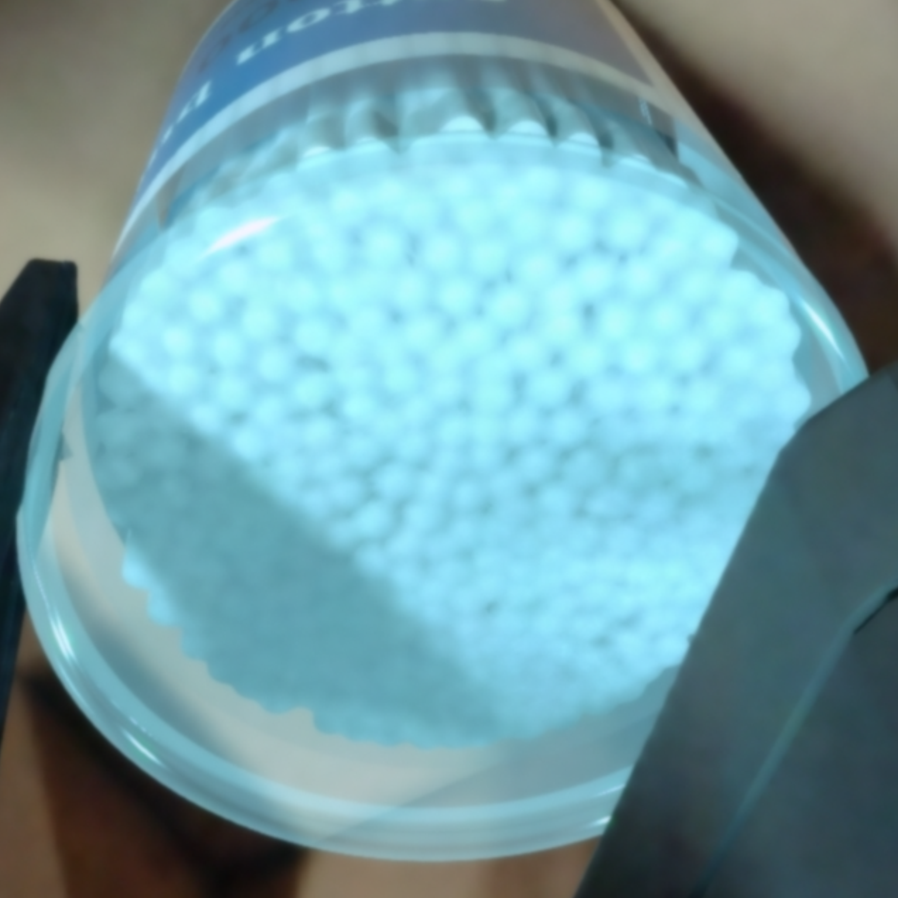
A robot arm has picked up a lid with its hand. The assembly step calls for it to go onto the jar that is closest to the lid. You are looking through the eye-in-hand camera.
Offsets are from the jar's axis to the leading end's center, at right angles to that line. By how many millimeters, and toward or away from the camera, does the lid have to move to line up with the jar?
3 mm toward the camera.

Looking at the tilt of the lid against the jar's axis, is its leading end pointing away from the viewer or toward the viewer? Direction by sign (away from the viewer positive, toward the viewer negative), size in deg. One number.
-4

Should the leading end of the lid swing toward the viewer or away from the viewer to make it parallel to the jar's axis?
away

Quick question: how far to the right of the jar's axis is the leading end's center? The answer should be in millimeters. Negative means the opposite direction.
-1

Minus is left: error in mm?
-1 mm
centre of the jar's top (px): (453, 482)
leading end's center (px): (450, 543)
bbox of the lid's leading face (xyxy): [24, 128, 879, 822]
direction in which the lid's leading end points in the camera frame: [-0.03, -0.63, 0.77]
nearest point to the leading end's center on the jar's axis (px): (457, 513)
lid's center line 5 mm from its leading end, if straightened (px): (454, 573)
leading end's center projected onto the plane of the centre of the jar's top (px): (447, 512)
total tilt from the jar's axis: 4°
